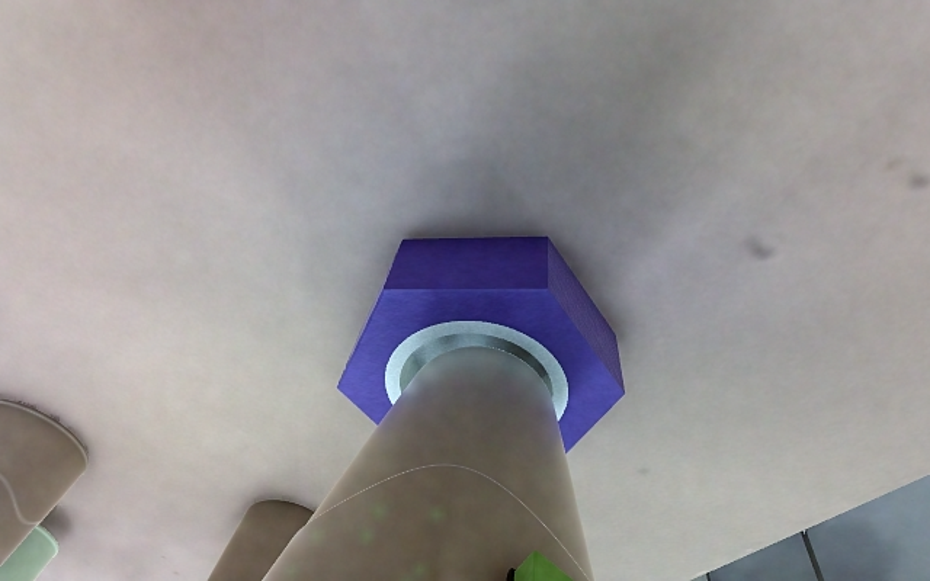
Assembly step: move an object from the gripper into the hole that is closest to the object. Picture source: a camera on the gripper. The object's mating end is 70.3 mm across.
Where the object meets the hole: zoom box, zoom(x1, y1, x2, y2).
zoom(340, 181, 740, 581)
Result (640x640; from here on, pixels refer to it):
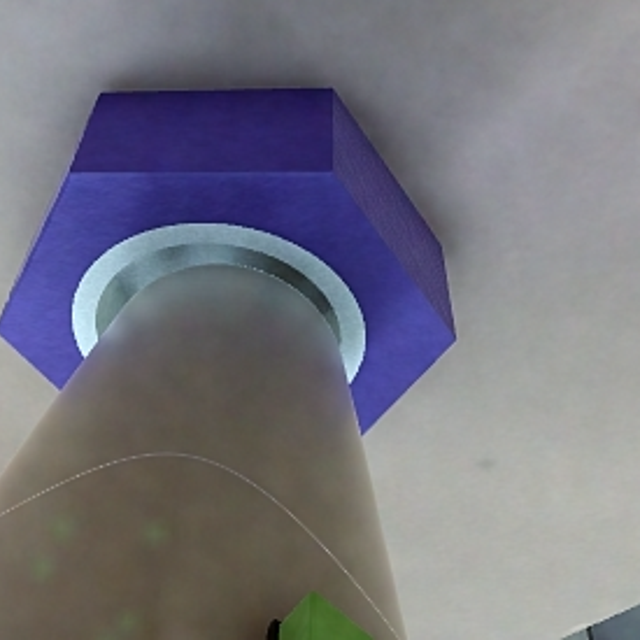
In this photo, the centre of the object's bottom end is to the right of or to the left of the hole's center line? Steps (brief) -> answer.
Leading end at x=222, y=374, hole at x=216, y=336
Gap along the axis ≈ 13.4 mm
Pushed straight in, it lands at x=227, y=338
Its miss has a component of 10.7 px right
Scale that way ≈ 3.47 px/mm
Offset = 10.7 / 3.47 = 3.1 mm
Answer: right
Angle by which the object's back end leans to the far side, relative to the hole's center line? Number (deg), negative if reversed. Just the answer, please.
-22
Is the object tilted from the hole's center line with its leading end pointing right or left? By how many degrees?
right, 3 degrees
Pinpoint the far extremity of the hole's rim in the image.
x=206, y=414
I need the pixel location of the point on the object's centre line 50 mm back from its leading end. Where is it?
x=200, y=479
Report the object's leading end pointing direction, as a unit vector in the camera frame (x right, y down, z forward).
[0.12, -0.25, 0.96]
